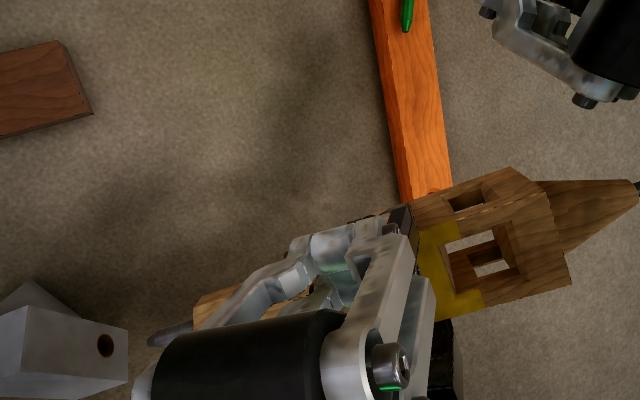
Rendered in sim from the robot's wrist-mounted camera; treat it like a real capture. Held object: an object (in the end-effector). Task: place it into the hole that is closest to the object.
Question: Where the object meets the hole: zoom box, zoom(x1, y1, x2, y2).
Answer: zoom(60, 250, 210, 400)
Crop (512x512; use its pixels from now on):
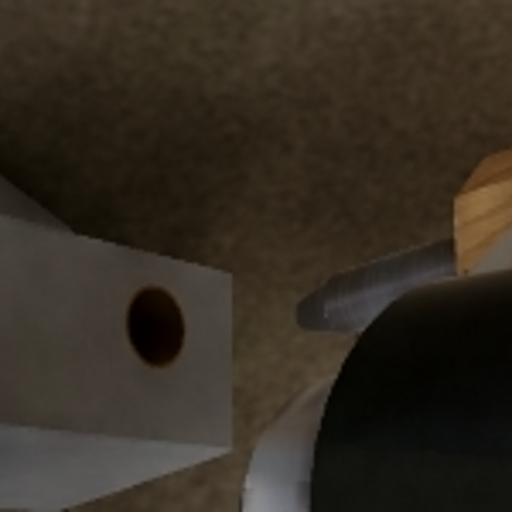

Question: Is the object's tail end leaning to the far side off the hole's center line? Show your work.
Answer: If it were straight, the object would be seen about 56° from end-on
It's seen about 51° from end-on
Its tail end leans 56 - 51 = 5° to the near side, so its leading end points to the far side
=> no

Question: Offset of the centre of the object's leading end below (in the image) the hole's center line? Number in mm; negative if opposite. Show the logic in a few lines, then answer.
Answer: Leading end at x=304, y=315, hole at x=156, y=326
Gap along the axis ≈ 23.9 mm
Pushed straight in, it lands at x=146, y=372
Its miss has a component of 39.8 px toward the bottom of the picture
Scale that way ≈ 7.69 px/mm
Offset = 39.8 / 7.69 = 5.2 mm
=> 5.2

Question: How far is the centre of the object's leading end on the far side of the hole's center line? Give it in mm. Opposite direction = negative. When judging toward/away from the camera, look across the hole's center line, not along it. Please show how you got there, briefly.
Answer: Leading end at x=304, y=315, hole at x=156, y=326
Gap along the axis ≈ 23.9 mm
Pushed straight in, it lands at x=146, y=372
Its miss has a component of 20.8 px to the near side
Scale that way ≈ 5.57 px/mm
Offset = 20.8 / 5.57 = 3.7 mm
=> -3.7

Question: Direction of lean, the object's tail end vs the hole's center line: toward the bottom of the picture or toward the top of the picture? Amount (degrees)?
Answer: 2 degrees down

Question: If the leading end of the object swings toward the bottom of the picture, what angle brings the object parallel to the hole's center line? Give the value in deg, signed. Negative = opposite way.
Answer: 2

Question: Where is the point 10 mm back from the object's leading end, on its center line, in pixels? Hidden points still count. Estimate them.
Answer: x=369, y=294

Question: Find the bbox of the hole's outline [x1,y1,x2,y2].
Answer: [128, 288, 183, 364]

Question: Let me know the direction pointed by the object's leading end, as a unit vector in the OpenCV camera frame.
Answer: [-0.92, 0.33, 0.22]

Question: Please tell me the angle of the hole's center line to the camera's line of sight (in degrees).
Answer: 51

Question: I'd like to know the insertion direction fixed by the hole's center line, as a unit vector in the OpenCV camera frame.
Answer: [-0.92, 0.36, 0.14]

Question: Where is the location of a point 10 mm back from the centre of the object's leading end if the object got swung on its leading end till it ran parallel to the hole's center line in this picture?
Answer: x=372, y=291

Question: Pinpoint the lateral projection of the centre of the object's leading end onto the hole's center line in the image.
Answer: x=310, y=270
